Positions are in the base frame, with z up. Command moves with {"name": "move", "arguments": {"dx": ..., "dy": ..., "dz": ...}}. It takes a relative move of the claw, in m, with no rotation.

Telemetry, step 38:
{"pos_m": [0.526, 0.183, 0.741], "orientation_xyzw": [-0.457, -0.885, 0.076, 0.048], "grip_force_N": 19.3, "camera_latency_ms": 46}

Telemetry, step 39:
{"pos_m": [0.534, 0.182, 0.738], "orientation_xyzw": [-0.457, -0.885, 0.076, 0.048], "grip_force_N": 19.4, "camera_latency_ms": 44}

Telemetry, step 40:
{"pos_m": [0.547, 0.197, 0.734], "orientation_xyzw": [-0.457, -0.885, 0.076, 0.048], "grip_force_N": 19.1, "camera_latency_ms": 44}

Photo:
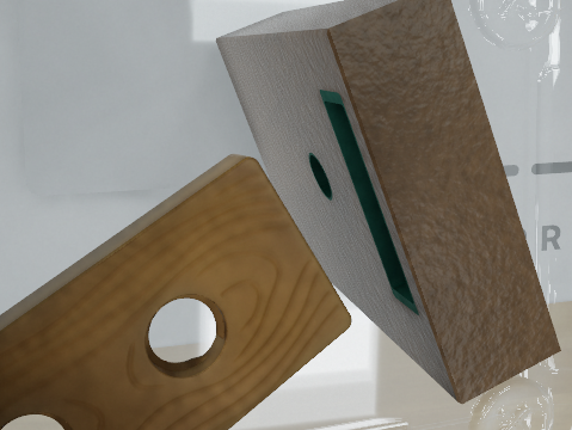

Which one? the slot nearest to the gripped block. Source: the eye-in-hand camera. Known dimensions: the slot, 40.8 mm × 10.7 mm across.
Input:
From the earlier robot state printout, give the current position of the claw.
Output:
[0.547, 0.197, 0.734]

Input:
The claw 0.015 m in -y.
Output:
{"name": "move", "arguments": {"dx": 0.000, "dy": -0.015, "dz": 0.000}}

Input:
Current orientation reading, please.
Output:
[-0.457, -0.885, 0.076, 0.048]
